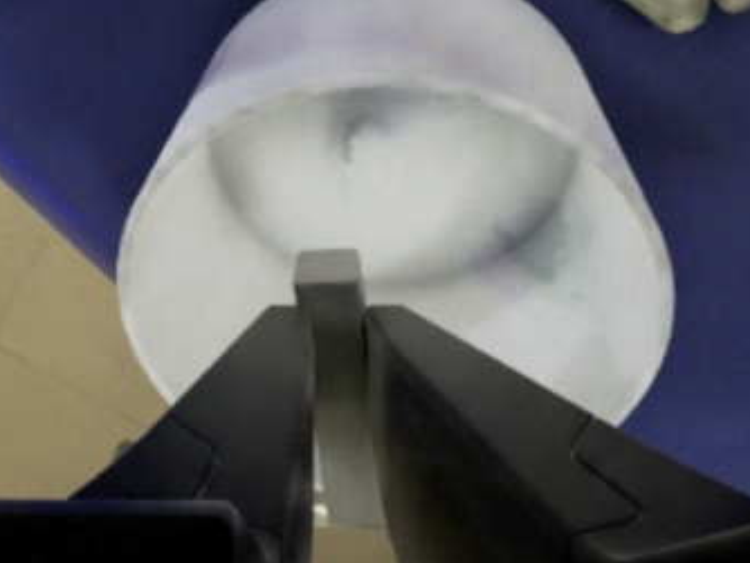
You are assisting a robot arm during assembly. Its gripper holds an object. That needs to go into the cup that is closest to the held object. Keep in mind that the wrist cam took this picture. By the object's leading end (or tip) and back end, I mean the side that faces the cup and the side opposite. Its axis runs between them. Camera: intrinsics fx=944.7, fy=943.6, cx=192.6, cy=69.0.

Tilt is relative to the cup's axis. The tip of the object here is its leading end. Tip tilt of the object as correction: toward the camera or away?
As correction, the tip should be tilted 6° toward the camera.
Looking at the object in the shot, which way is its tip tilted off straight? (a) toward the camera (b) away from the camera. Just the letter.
b
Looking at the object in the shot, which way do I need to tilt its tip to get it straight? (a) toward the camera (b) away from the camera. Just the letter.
a
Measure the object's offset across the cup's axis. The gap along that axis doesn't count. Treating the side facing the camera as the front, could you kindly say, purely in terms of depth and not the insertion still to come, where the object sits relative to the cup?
Behind it
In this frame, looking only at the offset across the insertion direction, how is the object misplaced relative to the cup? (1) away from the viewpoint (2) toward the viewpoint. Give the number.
1
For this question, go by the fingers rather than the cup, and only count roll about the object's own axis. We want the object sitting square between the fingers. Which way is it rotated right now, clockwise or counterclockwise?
Right now it's rotated counterclockwise, by 8°.
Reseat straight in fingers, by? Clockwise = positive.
+8°
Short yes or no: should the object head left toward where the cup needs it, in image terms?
No
